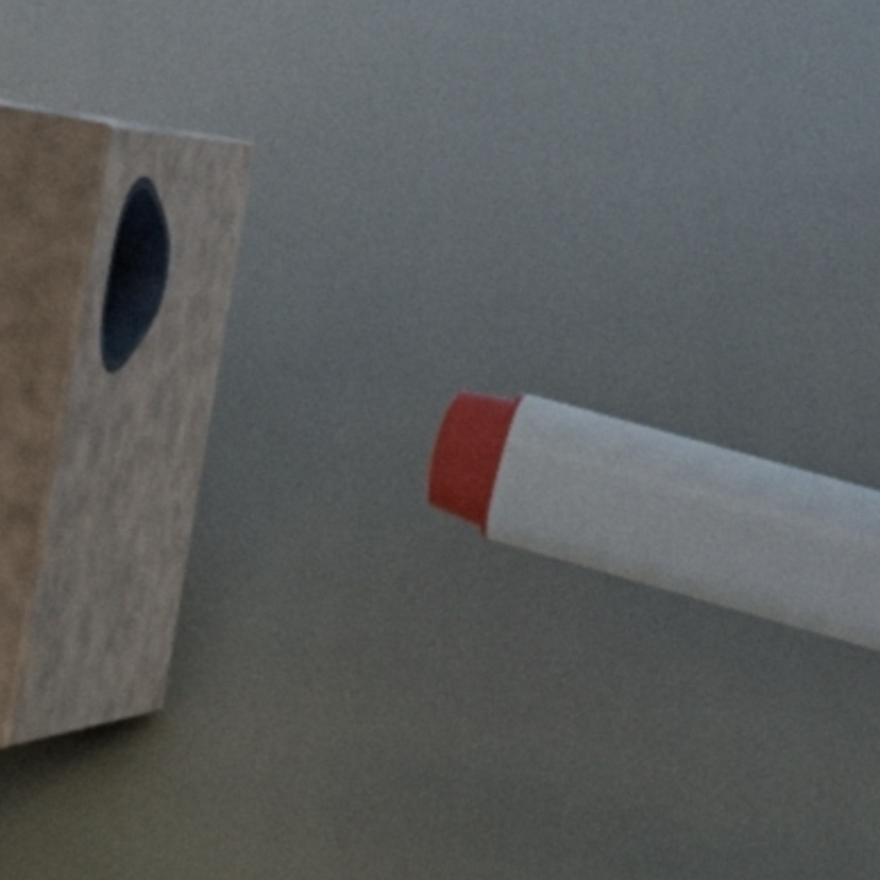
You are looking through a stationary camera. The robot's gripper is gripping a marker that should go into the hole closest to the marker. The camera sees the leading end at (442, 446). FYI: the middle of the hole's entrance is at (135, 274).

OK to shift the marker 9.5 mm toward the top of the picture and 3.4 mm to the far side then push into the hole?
No. Swing the marker's back end 5° toward the top of the picture and 3° to the near side, pivoting on its leading end. Then make that move, and push it straight in.
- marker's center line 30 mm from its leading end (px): (790, 544)
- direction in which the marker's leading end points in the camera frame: [-0.93, -0.25, 0.29]
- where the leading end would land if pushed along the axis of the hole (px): (103, 382)
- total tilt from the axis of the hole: 6°
